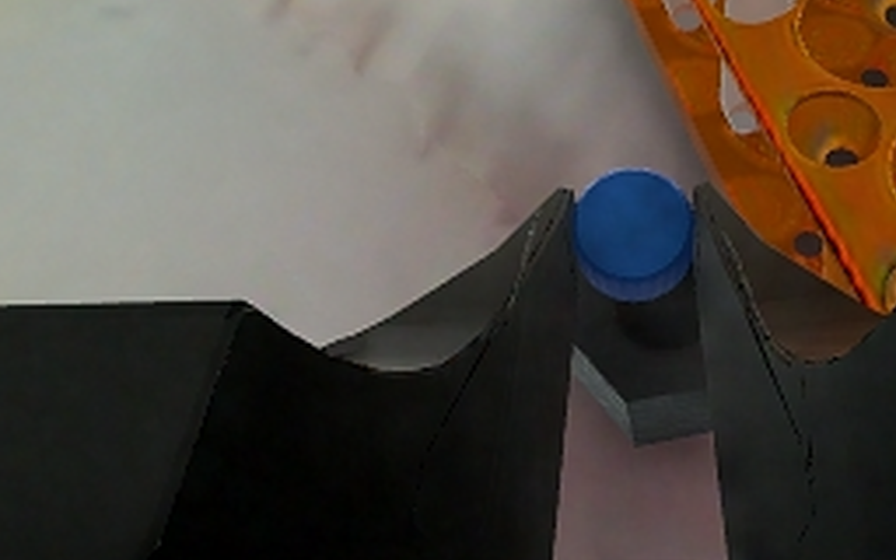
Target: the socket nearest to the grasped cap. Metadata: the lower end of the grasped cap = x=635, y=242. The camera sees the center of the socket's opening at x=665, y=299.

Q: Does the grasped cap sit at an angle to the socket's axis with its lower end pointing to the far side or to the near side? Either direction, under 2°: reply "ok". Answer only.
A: far side

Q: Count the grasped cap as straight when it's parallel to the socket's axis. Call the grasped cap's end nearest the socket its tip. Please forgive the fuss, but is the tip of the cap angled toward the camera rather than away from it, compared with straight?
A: No
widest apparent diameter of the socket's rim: 109 px
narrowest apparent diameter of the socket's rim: 99 px
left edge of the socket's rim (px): x=611, y=306
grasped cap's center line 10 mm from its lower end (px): x=632, y=226
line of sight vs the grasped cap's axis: 15.8°
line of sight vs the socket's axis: 25.1°
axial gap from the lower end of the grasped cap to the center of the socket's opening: 25.2 mm
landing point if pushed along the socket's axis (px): x=643, y=302
